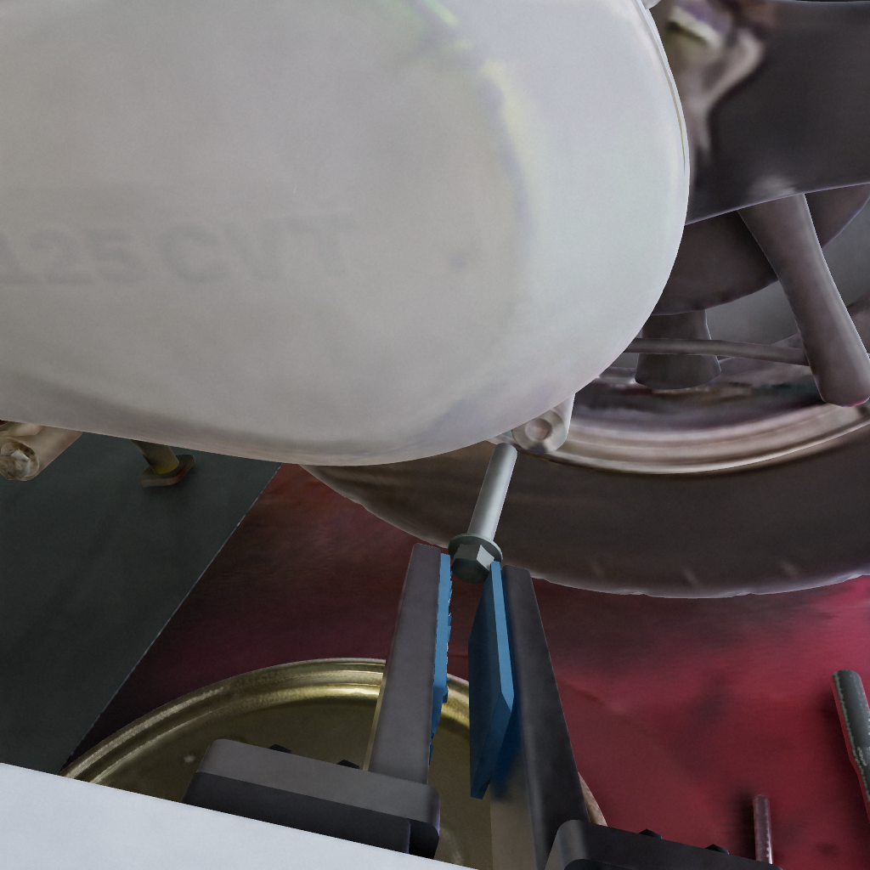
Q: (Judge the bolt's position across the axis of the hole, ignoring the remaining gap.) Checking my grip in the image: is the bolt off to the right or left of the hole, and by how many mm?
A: Left, 7.1 mm

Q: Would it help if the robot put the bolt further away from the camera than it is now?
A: Yes

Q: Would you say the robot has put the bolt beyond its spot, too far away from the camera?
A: No

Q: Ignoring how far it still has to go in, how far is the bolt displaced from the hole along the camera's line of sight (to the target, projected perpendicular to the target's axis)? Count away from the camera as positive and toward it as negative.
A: -2.0 mm

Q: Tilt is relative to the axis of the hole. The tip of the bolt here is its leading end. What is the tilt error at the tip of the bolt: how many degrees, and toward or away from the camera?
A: 11° toward the camera

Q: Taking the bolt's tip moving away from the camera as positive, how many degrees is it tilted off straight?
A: -11°

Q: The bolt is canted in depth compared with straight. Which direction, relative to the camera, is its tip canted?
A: Toward the camera

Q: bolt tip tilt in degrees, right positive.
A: 2

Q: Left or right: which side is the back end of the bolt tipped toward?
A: Left

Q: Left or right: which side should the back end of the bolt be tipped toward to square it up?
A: Right
